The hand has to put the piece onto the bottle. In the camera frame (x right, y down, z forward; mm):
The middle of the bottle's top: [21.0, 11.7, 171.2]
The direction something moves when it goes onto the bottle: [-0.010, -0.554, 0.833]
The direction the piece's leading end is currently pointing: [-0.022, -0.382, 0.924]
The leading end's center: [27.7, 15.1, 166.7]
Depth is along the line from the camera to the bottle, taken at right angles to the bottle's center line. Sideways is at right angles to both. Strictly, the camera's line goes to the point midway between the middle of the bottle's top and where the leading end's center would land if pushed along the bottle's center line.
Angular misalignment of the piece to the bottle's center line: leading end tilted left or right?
Left

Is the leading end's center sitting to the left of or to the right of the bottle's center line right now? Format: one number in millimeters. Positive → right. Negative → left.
6.3

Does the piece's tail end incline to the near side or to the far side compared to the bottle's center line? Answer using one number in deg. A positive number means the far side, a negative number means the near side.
-10.7

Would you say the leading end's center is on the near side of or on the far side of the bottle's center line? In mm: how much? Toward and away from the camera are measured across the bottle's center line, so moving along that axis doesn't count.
Far side, 1.9 mm
